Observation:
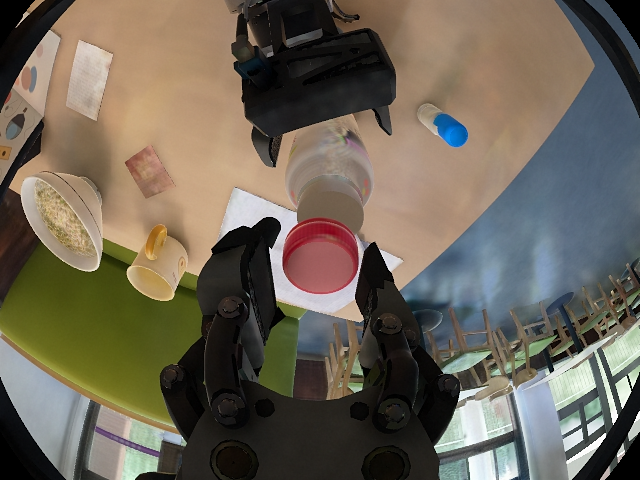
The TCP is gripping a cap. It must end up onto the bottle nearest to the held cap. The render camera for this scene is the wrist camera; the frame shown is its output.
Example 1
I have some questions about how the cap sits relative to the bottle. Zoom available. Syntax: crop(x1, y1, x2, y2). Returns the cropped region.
crop(240, 120, 390, 270)
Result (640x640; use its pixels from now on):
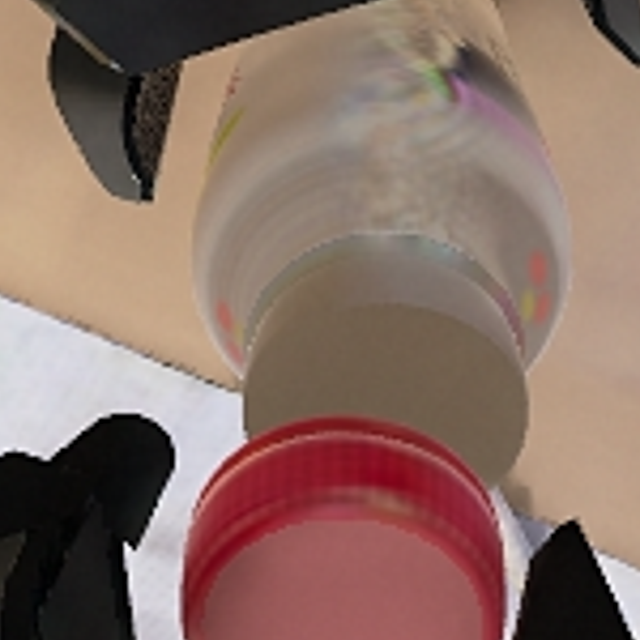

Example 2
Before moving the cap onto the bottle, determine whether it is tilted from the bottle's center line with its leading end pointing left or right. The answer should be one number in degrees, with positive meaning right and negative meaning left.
-0.1
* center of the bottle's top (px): (385, 426)
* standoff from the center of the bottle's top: 8.9 mm
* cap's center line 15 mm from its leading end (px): (342, 622)

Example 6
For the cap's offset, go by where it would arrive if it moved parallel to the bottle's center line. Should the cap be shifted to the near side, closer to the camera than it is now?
Yes

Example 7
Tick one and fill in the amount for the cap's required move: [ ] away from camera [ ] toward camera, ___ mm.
Toward camera, 13.9 mm
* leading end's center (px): (344, 550)
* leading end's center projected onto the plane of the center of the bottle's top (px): (345, 505)

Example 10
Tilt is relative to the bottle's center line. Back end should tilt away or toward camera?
away

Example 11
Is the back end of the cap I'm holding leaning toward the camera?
Yes.
